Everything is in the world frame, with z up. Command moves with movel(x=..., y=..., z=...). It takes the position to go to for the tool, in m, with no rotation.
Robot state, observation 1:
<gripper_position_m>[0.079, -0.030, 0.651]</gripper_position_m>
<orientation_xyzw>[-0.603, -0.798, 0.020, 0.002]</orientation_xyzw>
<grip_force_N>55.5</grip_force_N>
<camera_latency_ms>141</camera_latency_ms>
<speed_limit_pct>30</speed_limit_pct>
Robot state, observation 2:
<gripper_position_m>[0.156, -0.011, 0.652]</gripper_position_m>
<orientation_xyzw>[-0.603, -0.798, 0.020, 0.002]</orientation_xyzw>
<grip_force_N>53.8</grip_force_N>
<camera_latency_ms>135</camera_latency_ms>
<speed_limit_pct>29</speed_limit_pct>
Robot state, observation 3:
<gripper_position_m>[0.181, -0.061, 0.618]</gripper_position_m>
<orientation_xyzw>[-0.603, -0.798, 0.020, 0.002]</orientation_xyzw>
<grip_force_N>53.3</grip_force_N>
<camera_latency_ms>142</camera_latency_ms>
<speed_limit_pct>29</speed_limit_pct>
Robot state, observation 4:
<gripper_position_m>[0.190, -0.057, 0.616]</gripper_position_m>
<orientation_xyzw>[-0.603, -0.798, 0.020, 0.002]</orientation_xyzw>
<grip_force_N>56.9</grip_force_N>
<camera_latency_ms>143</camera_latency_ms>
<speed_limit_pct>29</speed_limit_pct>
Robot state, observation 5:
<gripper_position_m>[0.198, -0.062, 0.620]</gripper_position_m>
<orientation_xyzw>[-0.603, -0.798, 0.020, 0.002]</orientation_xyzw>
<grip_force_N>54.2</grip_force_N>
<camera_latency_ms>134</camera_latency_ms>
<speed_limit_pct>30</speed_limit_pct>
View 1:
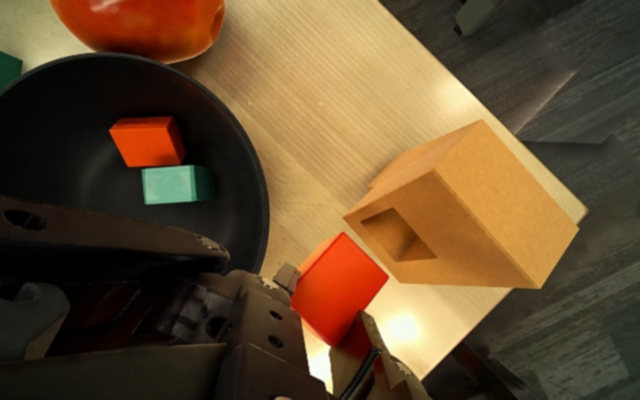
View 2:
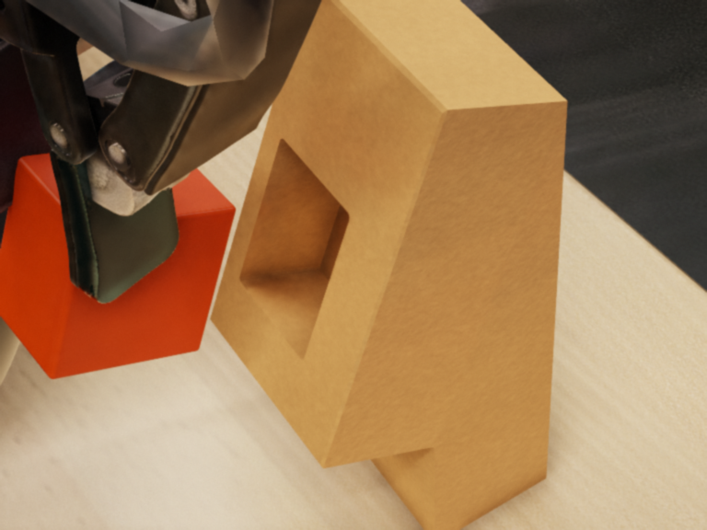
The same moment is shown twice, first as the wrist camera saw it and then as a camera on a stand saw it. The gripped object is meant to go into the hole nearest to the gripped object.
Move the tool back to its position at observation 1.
movel(x=0.079, y=-0.030, z=0.651)
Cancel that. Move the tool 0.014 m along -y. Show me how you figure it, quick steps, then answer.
Now at [0.198, -0.062, 0.620]
Move by [0.000, -0.014, 0.000]
x: 0.198 + 0.000 = 0.198
y: -0.062 - 0.014 = -0.076
z: 0.620 + 0.000 = 0.620
Answer: movel(x=0.198, y=-0.076, z=0.620)
